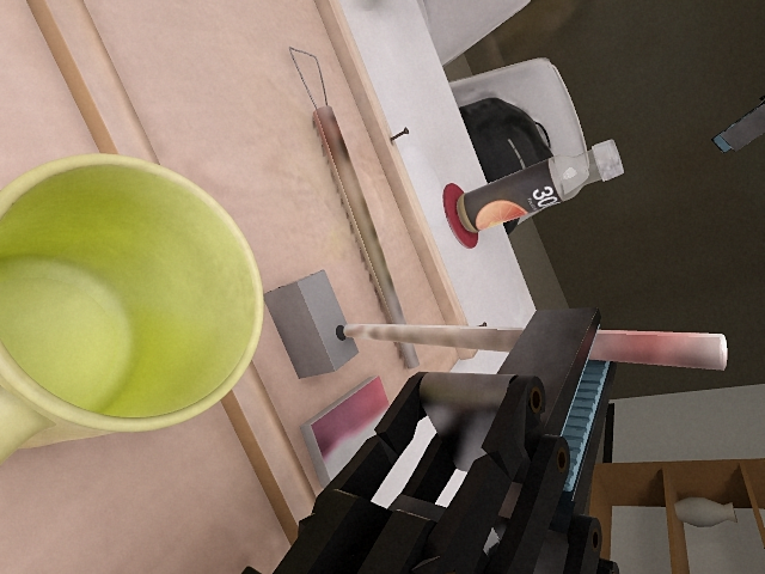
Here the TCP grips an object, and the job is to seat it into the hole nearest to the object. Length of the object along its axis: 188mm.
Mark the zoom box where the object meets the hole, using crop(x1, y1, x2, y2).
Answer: crop(300, 250, 420, 370)
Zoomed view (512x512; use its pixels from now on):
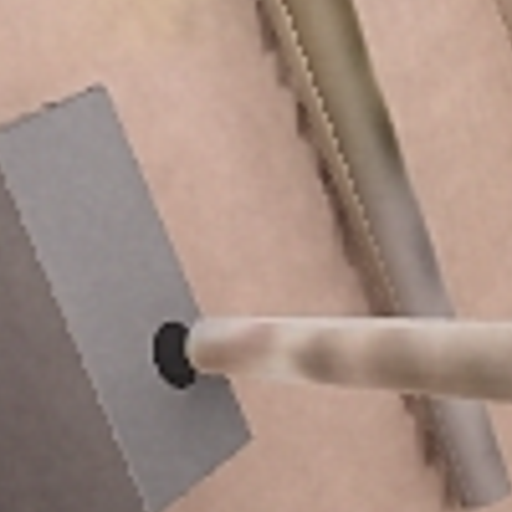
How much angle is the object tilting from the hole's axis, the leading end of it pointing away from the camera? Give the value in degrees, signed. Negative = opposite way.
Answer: 15
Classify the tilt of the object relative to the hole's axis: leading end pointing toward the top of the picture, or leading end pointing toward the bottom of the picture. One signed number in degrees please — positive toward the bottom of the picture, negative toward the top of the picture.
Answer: -11
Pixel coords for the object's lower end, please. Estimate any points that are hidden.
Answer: [209, 345]
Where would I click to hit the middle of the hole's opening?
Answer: [176, 354]
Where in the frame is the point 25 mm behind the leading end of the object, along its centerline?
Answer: [321, 351]
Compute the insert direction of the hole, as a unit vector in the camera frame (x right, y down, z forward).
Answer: [-0.79, 0.25, 0.55]
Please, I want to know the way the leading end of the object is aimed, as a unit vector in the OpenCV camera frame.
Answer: [-0.66, 0.04, 0.75]
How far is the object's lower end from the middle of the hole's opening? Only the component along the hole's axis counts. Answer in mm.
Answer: 6.9 mm
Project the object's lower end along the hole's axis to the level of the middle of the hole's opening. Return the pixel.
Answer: [174, 354]
